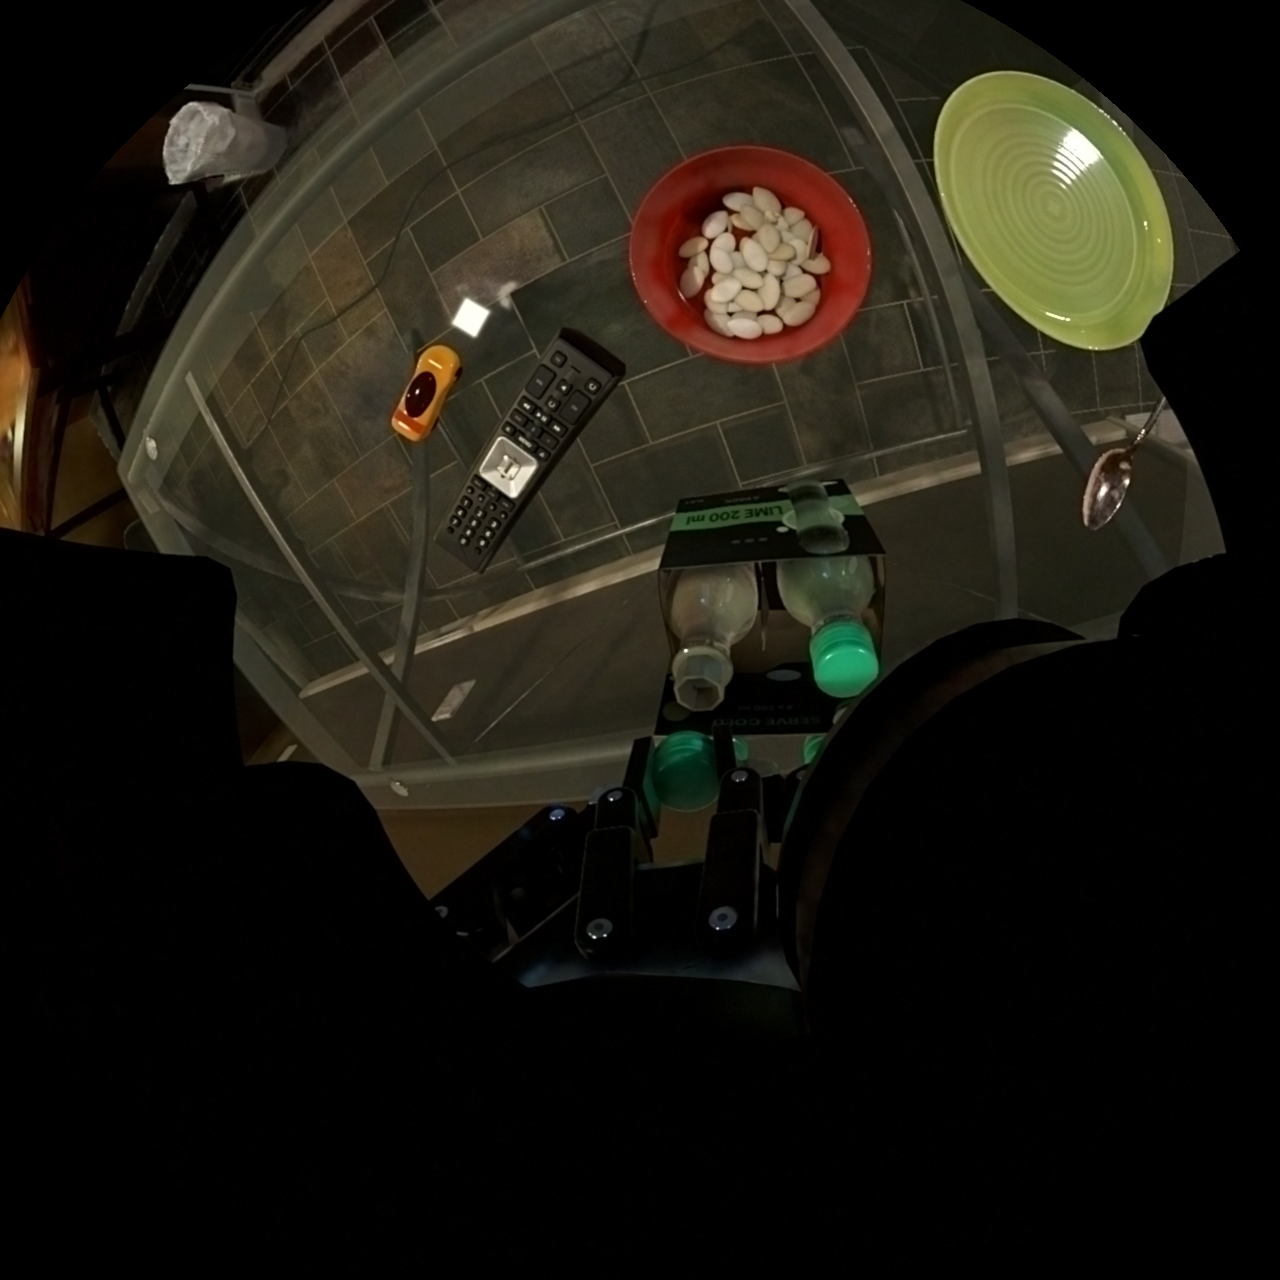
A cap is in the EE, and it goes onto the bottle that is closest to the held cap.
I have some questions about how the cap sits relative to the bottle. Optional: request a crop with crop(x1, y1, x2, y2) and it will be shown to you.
crop(590, 620, 780, 810)
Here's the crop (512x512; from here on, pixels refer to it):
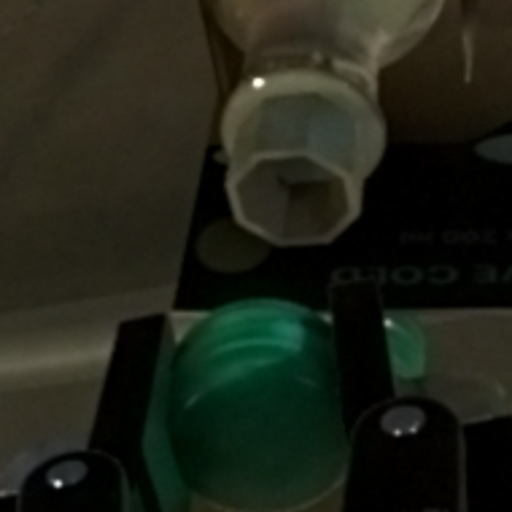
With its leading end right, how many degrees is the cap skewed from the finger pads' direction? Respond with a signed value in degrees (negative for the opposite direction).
+1
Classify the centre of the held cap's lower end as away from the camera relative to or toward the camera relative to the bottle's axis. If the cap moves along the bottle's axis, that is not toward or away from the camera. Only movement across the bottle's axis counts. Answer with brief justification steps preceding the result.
Leading end at (261, 375), bottle at (292, 198)
Gap along the axis ≈ 28.1 mm
Pushed straight on, it lands at (283, 237)
Its miss has a component of 39.0 px away from the camera
Scale that way ≈ 4.69 px/mm
Offset = 39.0 / 4.69 = 8.3 mm
Answer: Away
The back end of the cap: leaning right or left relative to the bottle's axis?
Right
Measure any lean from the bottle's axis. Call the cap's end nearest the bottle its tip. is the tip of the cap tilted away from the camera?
yes
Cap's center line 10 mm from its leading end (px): (260, 416)
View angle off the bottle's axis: 43°
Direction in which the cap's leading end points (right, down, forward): [0.09, -0.35, 0.93]
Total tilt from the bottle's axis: 17°
